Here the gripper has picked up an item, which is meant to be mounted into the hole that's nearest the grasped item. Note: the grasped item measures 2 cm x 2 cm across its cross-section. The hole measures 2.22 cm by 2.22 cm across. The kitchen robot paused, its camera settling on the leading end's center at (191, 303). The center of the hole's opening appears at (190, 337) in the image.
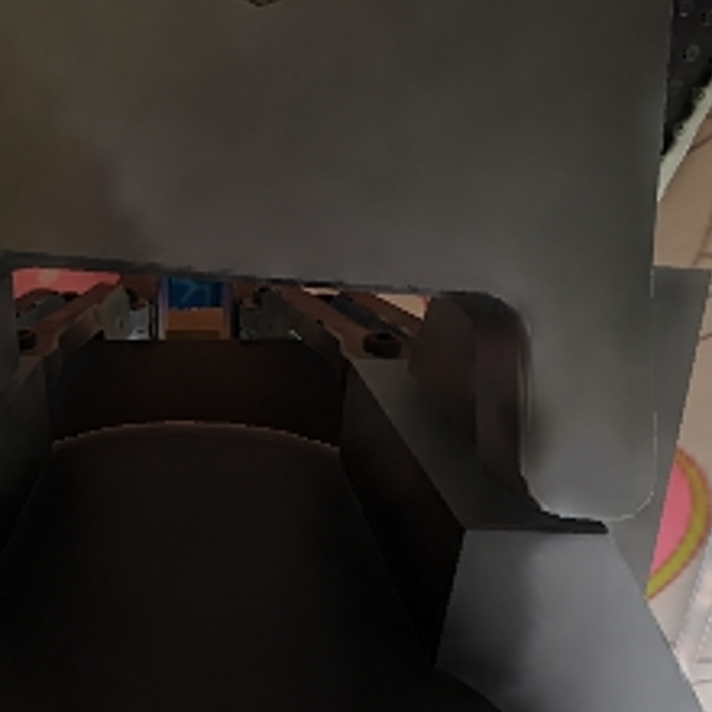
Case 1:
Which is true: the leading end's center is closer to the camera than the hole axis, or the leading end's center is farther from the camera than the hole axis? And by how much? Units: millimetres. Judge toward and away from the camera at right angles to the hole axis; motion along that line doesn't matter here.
Hard to tell from this view: probably between 12.0 mm closer and 8.0 mm farther. I'd look again from closer, or from another side.

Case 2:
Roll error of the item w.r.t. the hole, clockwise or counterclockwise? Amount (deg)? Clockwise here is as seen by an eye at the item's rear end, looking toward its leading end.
Counterclockwise, 16.1°

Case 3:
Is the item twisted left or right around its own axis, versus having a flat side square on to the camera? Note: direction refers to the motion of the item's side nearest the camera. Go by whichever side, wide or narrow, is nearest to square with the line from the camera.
Right

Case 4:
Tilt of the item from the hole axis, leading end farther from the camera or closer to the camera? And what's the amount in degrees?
Farther, 1.0°

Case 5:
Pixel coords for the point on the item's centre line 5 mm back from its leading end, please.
(191, 289)

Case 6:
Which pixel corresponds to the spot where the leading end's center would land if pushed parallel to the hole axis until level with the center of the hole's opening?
(191, 340)

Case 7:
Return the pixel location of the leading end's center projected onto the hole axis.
(190, 301)

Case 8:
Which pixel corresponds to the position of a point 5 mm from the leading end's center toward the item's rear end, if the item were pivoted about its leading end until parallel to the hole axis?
(191, 289)
